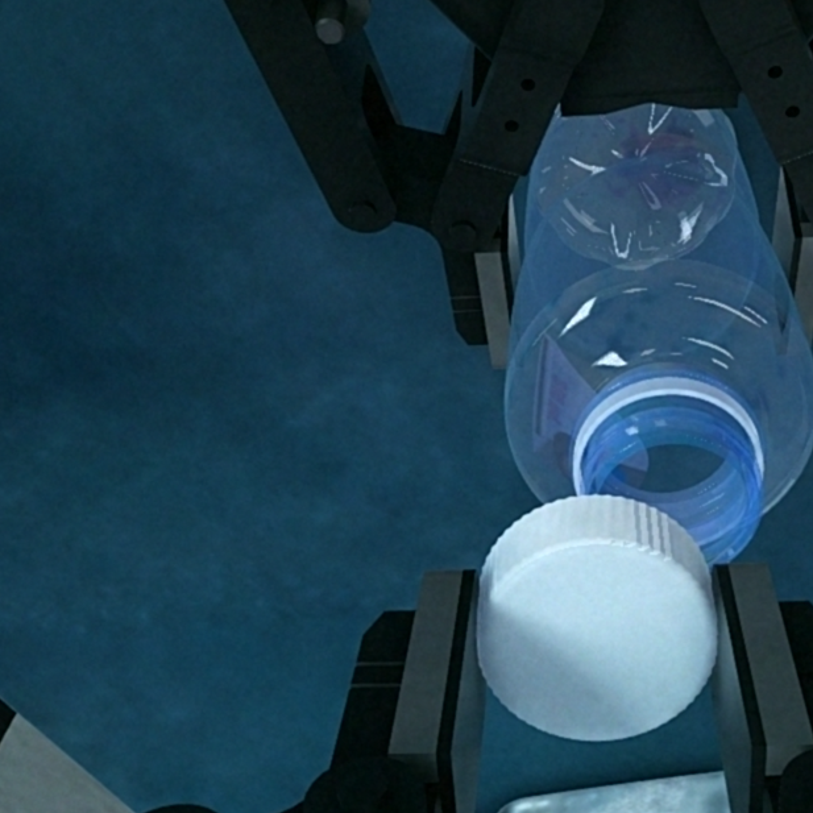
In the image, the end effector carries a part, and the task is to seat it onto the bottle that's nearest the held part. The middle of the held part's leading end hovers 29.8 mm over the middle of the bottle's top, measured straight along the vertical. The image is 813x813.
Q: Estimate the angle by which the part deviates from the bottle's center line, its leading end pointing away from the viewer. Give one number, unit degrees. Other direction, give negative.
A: 4
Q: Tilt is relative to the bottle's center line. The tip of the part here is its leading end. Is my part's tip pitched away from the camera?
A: Yes.
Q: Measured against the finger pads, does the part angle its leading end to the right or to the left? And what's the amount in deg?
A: 0°
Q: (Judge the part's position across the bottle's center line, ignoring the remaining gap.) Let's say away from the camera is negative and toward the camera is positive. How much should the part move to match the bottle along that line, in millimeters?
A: -7 mm
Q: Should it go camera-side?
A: No.
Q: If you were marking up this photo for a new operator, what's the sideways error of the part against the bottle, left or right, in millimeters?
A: Left, 12 mm
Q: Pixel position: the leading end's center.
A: (595, 596)
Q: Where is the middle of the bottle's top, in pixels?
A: (672, 510)
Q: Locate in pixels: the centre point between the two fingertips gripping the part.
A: (597, 653)
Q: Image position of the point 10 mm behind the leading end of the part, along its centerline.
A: (597, 639)
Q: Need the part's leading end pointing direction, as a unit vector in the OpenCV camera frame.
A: [0.00, -0.43, 0.90]
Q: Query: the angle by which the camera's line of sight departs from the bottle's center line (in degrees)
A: 33°
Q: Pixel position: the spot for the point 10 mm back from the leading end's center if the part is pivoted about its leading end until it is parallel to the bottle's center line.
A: (596, 643)
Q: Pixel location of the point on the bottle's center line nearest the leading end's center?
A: (686, 629)
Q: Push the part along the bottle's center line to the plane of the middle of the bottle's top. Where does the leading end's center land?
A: (592, 480)
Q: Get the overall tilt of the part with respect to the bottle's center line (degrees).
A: 4°
